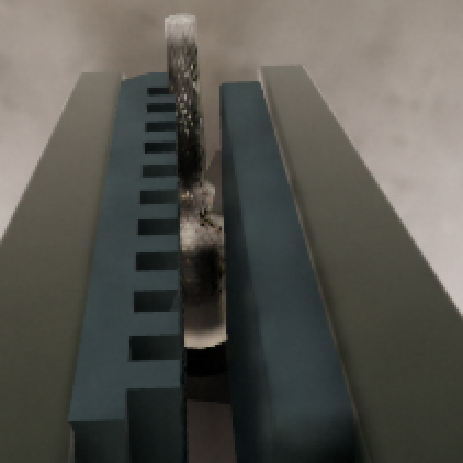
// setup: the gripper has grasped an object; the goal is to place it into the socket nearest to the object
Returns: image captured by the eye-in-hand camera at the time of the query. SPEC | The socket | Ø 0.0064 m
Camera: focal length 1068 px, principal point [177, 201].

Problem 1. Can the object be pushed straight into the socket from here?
Not yet. Swing the object's tail end 3° right and 5° away from the camera, pivoting on its leading end. Shift the object 2.9 mm away from the camera. Then guide it straight in.

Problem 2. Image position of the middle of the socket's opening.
[198, 357]

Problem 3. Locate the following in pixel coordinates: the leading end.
[199, 336]

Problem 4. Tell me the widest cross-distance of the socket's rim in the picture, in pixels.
76 px

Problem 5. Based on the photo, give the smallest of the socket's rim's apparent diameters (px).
38 px

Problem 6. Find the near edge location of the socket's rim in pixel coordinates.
[198, 377]

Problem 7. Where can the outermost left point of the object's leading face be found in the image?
[165, 338]

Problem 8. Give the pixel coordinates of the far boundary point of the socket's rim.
[198, 338]

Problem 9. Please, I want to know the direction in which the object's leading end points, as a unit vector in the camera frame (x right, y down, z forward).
[0.06, 0.89, 0.45]

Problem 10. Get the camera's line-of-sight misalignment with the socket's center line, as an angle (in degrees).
60°

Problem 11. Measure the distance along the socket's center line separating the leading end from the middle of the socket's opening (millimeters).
3.6 mm

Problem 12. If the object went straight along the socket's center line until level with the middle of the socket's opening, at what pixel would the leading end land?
[200, 375]

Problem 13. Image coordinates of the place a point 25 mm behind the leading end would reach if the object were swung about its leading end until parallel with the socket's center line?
[199, 33]

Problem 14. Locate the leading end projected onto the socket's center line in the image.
[198, 319]
